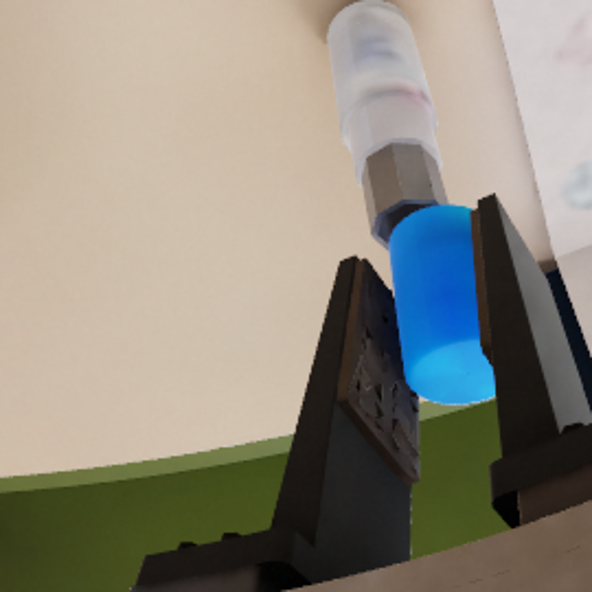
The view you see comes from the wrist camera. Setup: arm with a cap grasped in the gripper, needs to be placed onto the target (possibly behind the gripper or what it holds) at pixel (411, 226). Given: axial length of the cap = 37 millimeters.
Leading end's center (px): (441, 242)
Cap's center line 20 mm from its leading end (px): (454, 309)
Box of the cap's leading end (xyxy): [388, 203, 494, 277]
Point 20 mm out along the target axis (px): (427, 294)
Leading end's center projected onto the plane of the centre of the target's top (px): (437, 226)
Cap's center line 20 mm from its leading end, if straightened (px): (460, 310)
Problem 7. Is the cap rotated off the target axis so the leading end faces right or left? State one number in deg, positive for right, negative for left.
+3
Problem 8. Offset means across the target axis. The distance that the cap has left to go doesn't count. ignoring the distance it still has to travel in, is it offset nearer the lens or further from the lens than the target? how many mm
further from the lens, 1.9 mm
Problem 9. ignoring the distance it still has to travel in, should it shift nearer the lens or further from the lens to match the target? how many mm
nearer the lens, 1.9 mm
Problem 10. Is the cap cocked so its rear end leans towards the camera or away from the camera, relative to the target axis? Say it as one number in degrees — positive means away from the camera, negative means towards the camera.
-3
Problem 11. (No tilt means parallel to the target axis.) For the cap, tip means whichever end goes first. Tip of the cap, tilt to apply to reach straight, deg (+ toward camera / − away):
3°
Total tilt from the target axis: 4 degrees
